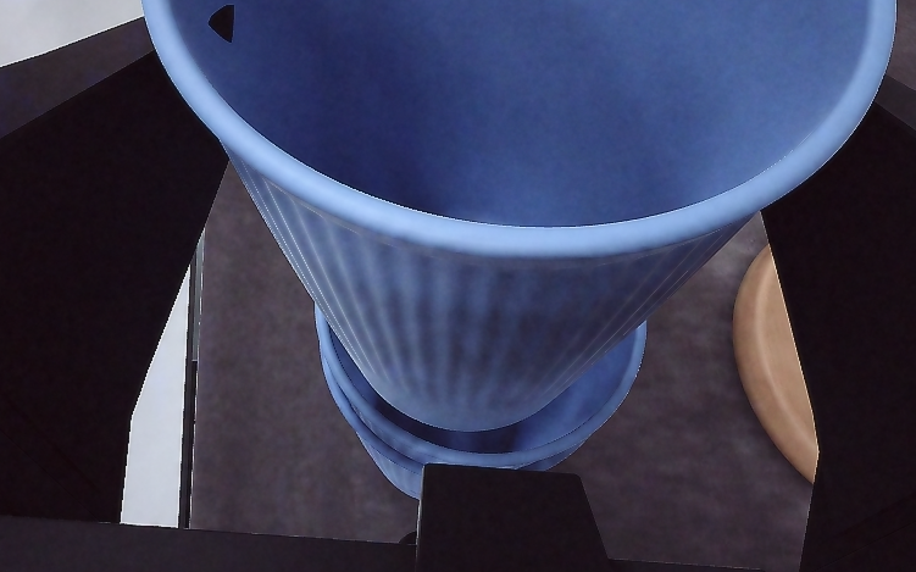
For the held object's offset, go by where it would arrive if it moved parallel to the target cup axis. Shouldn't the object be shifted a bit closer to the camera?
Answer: No
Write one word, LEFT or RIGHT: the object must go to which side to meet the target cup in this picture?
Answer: RIGHT
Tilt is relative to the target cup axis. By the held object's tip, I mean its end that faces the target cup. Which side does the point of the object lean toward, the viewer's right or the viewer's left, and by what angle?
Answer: The viewer's right, 3°
